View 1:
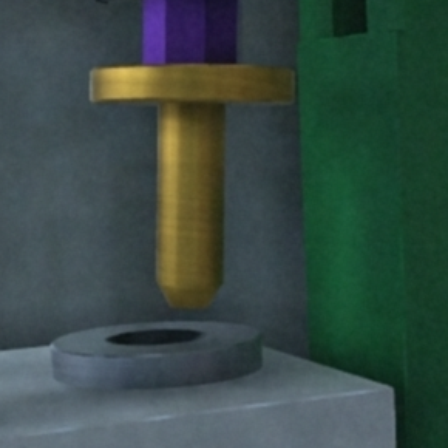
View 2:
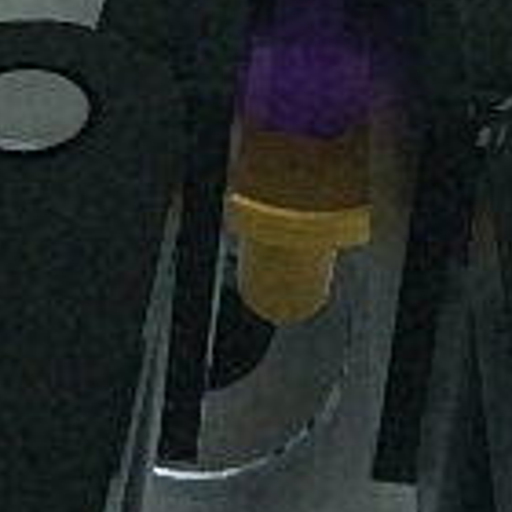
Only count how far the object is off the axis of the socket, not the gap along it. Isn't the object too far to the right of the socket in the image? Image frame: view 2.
Yes
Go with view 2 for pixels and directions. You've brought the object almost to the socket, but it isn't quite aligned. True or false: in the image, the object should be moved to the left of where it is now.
True
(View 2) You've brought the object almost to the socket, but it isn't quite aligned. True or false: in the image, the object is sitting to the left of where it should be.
False
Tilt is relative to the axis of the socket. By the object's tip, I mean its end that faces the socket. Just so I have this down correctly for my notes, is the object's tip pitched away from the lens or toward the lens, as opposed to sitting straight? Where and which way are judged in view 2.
Toward
